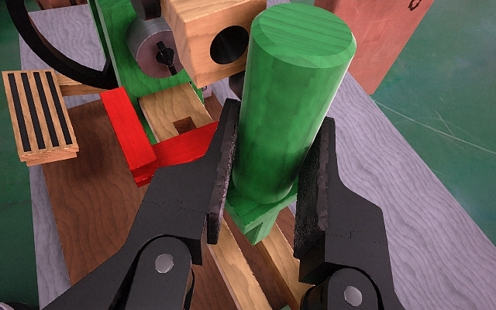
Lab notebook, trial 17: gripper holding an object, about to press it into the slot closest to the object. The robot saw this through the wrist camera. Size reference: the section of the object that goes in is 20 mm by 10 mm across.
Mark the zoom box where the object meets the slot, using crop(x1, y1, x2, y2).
crop(130, 40, 400, 310)
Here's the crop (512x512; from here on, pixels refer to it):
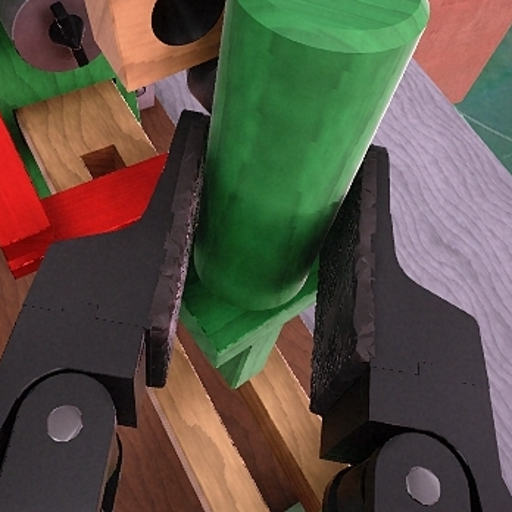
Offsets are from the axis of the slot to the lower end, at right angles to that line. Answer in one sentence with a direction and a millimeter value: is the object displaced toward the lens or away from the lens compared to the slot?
It is displaced 1.9 mm away from the lens.
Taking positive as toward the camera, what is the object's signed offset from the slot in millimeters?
-1.9 mm
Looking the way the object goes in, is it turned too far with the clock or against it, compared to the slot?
Against it
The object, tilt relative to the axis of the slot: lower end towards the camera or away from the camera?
Towards
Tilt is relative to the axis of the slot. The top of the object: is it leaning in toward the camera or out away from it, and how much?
Out away from the camera, 4 degrees
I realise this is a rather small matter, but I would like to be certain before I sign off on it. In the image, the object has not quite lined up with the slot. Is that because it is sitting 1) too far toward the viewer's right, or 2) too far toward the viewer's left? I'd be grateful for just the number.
1
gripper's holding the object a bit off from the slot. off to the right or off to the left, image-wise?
to the right
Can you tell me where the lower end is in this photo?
(224, 348)
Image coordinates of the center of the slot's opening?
(211, 356)
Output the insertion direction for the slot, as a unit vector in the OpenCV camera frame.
[-0.09, 0.52, 0.85]
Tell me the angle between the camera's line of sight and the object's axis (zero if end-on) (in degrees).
23°
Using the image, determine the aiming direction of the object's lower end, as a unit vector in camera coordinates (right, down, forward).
[-0.11, 0.58, 0.81]
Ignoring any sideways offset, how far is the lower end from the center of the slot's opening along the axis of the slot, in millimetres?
3.3 mm
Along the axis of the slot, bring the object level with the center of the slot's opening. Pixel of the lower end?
(223, 352)
